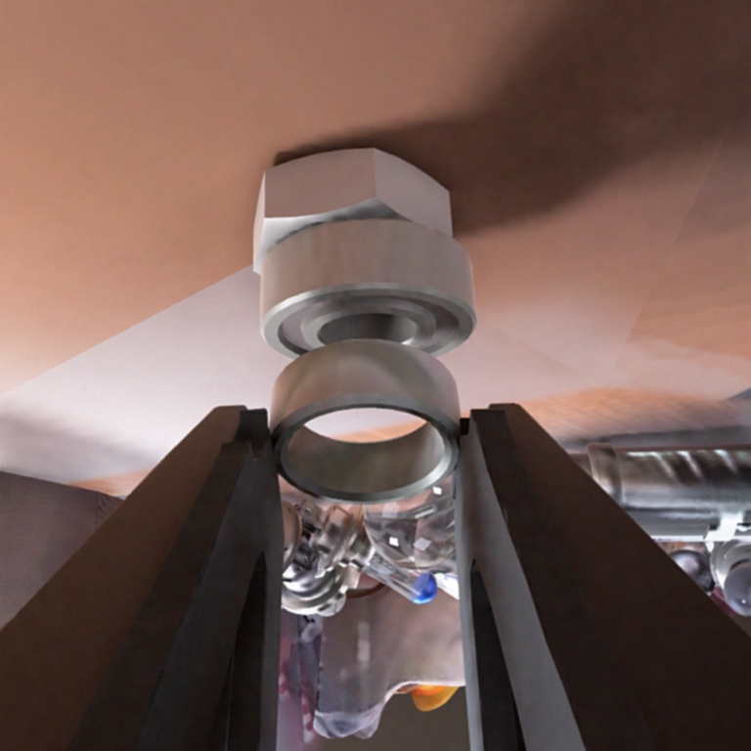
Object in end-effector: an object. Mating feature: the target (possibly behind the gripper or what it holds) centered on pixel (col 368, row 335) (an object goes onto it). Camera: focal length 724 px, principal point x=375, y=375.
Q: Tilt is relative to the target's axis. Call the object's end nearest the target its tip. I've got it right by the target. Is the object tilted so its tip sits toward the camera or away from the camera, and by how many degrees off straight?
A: Tip away from the camera, 20°

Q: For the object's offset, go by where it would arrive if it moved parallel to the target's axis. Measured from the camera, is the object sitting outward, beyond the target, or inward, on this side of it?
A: Inward

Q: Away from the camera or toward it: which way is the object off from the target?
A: toward

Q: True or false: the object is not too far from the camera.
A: True
